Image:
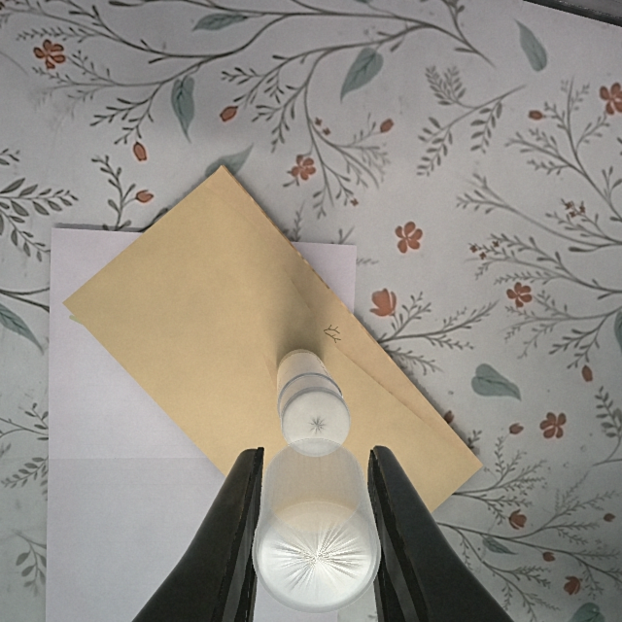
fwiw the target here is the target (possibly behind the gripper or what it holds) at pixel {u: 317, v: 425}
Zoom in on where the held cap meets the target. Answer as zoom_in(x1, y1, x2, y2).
zoom_in(160, 320, 450, 610)
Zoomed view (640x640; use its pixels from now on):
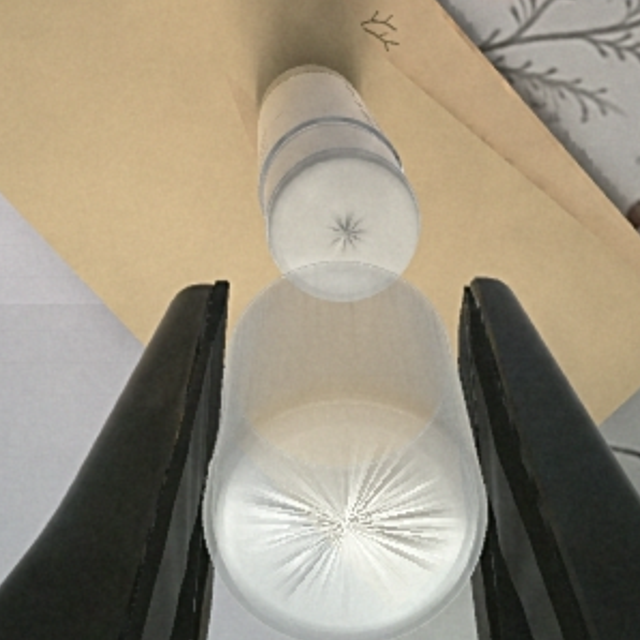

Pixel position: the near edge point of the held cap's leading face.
[312, 262]

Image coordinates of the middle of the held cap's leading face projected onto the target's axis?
[371, 314]

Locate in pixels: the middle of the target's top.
[346, 232]

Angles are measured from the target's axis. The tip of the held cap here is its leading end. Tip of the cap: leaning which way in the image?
Right

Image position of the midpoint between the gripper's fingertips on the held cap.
[341, 330]

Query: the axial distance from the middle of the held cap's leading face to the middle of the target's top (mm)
30

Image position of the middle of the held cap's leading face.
[339, 367]

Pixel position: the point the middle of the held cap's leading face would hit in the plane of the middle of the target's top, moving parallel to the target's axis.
[321, 274]

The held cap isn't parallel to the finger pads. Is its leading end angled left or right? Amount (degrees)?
0°

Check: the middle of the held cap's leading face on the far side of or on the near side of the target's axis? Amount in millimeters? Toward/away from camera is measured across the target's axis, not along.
5 mm to the far side

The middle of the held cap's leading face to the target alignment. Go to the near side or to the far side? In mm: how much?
5 mm to the near side

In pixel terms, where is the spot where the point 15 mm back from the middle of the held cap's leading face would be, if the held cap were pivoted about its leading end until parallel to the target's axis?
[353, 437]

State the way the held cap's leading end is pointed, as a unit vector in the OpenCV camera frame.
[-0.01, -0.14, 0.99]

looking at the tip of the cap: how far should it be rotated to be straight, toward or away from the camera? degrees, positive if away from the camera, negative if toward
+4°

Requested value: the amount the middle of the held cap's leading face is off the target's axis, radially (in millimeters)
7
